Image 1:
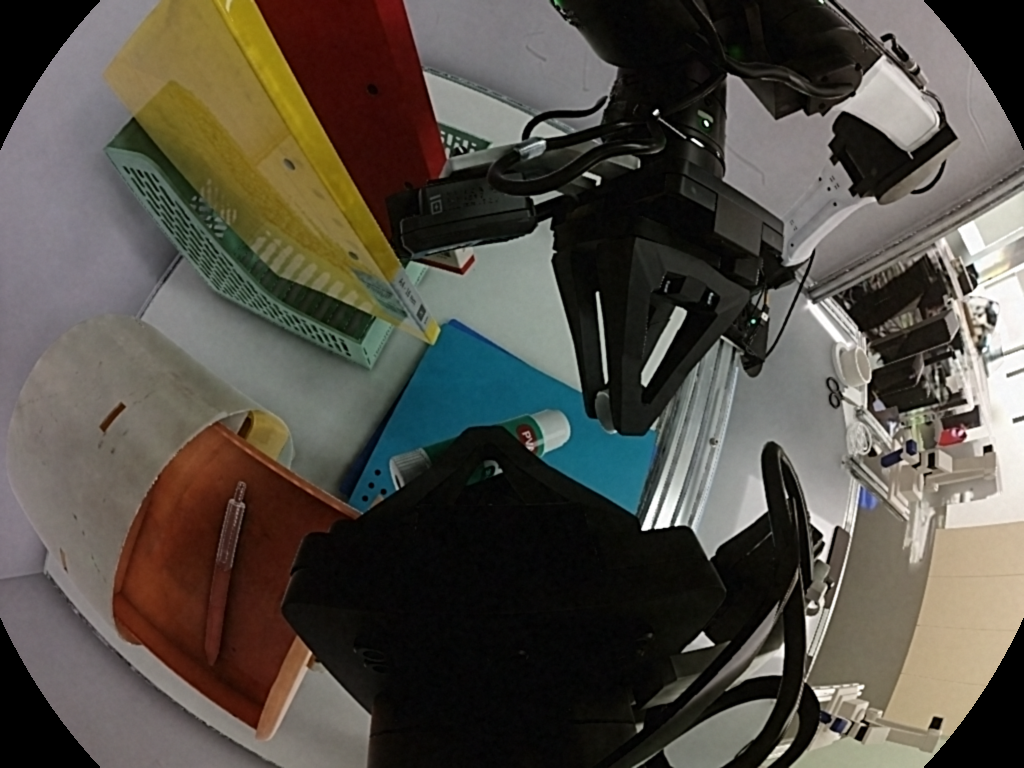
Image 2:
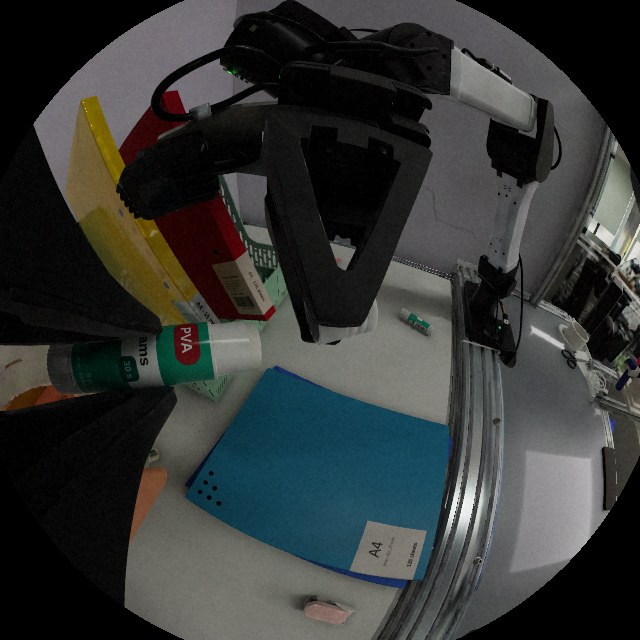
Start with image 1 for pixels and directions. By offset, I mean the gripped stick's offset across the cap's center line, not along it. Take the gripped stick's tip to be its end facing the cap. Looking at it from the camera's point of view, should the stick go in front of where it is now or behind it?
front

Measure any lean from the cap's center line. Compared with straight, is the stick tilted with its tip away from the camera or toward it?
It's tilted with its tip away from the camera.

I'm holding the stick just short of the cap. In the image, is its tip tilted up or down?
Up

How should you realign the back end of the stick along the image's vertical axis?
Tilt it up
